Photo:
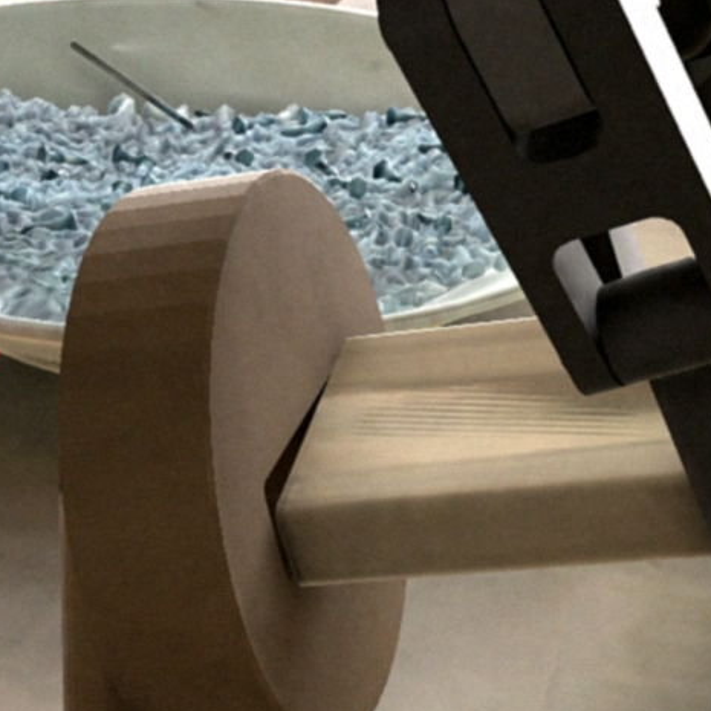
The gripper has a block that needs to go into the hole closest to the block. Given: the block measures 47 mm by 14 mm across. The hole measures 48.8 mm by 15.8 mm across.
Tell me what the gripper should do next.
Roll the block 8° clockwise, as seen from its tail end. Then slide it straight in.
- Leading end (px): (323,456)
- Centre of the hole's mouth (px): (320,456)
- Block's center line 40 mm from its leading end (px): (584,432)
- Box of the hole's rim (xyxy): [261, 341, 371, 584]
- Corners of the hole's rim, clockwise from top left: (350,341), (371,430), (288,584), (261,486)
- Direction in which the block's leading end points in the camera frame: [-0.94, 0.10, 0.32]
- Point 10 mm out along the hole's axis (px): (384,450)
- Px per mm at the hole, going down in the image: 6.7
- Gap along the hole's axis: 0.2 mm
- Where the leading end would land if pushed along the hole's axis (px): (322,456)
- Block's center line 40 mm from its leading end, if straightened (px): (584,433)
